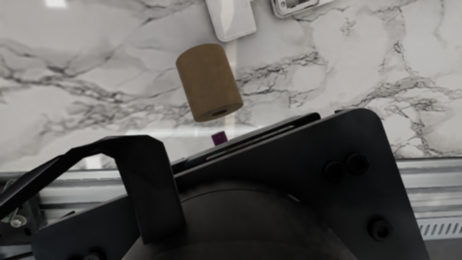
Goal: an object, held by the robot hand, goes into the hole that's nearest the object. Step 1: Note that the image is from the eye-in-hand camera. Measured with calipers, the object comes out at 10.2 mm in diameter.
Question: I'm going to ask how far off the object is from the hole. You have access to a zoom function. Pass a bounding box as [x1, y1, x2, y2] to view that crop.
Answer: [160, 80, 260, 180]
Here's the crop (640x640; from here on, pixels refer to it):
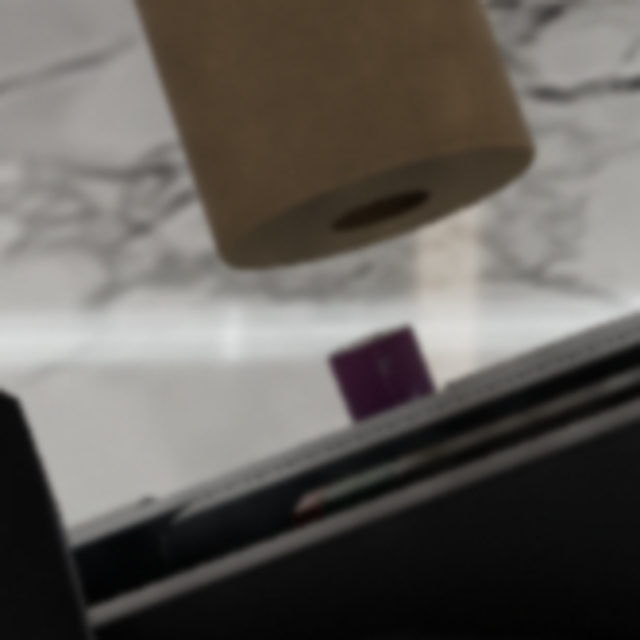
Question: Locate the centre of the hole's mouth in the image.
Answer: (380, 211)
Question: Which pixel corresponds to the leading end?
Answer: (367, 336)
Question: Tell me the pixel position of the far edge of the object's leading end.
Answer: (366, 333)
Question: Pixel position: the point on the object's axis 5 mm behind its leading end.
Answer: (383, 377)
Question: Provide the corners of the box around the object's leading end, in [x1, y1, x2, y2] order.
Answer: [324, 319, 409, 353]
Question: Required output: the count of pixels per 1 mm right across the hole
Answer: 8.8
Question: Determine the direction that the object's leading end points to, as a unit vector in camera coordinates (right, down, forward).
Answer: [-0.36, -0.93, -0.08]
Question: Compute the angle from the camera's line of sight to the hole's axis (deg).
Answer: 78°
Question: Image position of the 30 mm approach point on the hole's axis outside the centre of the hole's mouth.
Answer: (467, 461)
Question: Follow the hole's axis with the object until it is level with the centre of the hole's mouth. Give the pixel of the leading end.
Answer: (329, 225)
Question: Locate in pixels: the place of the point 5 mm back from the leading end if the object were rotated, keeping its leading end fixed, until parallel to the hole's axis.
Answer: (381, 378)
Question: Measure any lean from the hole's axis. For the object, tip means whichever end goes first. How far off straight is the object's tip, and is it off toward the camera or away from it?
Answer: 11°, toward the camera
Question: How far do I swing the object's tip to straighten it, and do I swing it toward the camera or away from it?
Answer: 11°, away from the camera
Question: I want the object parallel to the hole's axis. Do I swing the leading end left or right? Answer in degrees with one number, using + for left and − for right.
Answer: -2
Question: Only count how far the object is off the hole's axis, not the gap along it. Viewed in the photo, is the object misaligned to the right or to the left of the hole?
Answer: Left
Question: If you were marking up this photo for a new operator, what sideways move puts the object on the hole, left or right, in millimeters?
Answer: Right, 6 mm
